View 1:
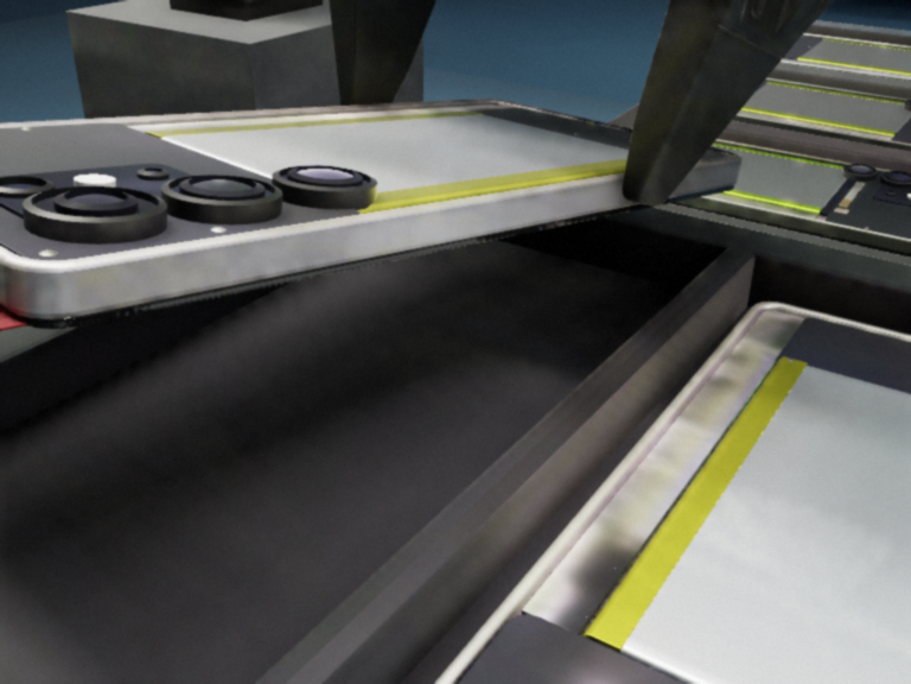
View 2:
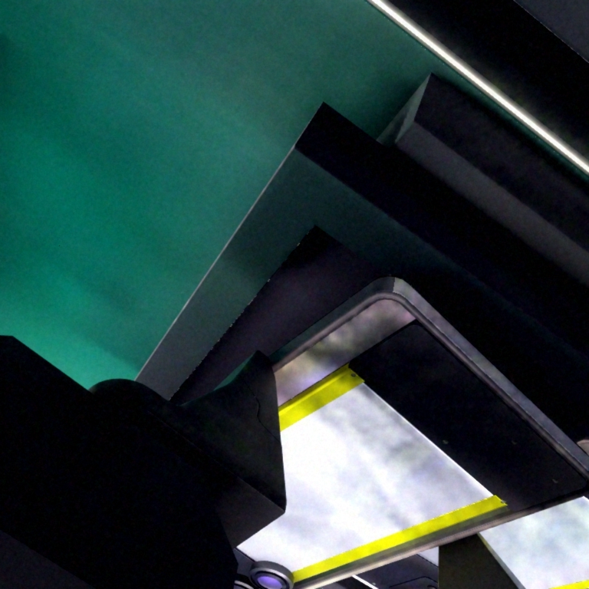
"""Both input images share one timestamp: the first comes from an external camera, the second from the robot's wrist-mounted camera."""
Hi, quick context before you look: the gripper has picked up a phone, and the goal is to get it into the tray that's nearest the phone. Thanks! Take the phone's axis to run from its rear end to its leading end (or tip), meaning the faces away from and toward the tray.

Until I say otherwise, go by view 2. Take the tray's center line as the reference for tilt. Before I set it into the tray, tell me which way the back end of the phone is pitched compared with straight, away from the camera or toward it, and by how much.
Toward the camera by 8°
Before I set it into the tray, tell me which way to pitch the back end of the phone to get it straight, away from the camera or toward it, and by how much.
Away from the camera by 8°
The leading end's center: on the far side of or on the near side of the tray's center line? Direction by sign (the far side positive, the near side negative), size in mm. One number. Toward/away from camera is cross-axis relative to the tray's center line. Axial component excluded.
-14.6
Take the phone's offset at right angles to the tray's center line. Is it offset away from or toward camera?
Toward
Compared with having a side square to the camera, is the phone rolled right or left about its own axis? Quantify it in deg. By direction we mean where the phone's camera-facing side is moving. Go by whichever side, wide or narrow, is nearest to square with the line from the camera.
31° right
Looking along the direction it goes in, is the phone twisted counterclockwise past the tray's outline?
No.
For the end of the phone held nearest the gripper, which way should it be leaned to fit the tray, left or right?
left
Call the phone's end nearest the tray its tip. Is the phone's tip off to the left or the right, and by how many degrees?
The left, 3°
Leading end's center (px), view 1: (353, 187)
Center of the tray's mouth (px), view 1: (334, 342)
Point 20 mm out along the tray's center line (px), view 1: (328, 246)
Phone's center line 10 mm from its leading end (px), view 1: (356, 135)
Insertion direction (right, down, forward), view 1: [-0.01, 0.88, 0.48]
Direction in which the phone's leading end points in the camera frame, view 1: [-0.10, 0.92, 0.37]
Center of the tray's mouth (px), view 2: (294, 443)
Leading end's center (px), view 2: (276, 488)
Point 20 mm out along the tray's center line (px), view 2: (276, 491)
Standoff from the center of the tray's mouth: 26.2 mm
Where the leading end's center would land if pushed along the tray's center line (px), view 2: (300, 422)
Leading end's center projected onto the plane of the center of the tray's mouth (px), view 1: (358, 308)
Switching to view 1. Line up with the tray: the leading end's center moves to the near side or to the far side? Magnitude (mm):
13.6 mm to the near side
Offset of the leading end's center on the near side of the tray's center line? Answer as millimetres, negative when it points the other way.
-13.6
